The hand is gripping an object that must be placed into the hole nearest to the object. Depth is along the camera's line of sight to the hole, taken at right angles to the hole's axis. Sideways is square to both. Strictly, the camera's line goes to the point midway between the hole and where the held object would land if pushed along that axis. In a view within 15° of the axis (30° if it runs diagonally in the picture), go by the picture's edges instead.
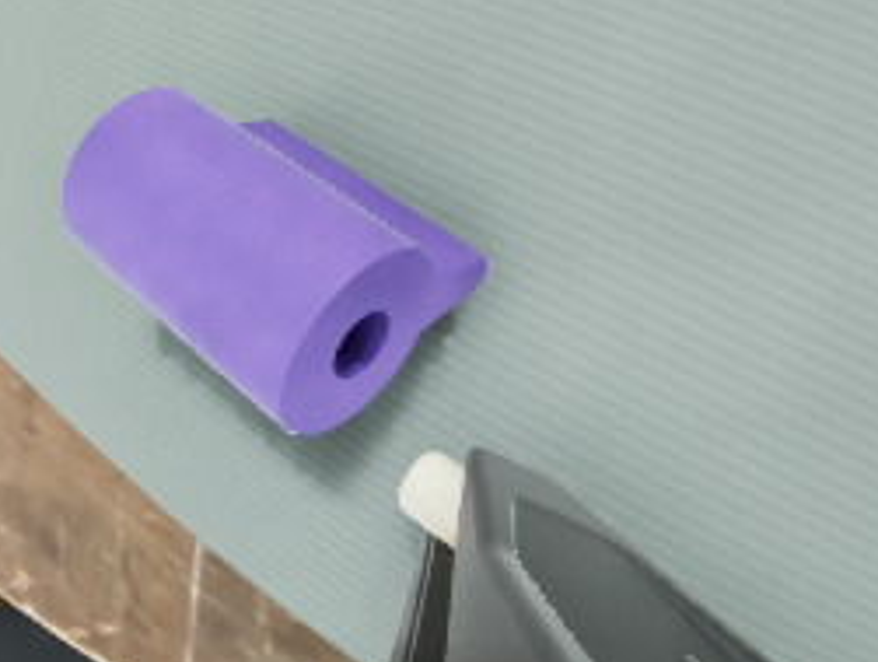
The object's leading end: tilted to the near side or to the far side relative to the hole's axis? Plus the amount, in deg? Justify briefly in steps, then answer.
Leading end at (413, 472)
10 mm back along its center line: (479, 523)
If it were straight, that would be at (478, 524)
The difference has a component of 0.3 px to the far side
At about 1.99 px/mm, that's 0.3 / 1.99 = 0.2 mm
Its back end leans asin(0.2 / 10) = 1° that way, so its leading end points to the near side
Answer: near side, 1 degree
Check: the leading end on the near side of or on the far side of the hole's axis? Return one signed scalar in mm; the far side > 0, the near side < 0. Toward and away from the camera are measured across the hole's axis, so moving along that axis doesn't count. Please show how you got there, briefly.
Leading end at (413, 472), hole at (362, 345)
Gap along the axis ≈ 13.0 mm
Pushed straight in, it lands at (334, 409)
Its miss has a component of 18.4 px to the far side
Scale that way ≈ 3.47 px/mm
Offset = 18.4 / 3.47 = 5.3 mm
Answer: 5.3
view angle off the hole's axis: 65 degrees
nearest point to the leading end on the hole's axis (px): (445, 408)
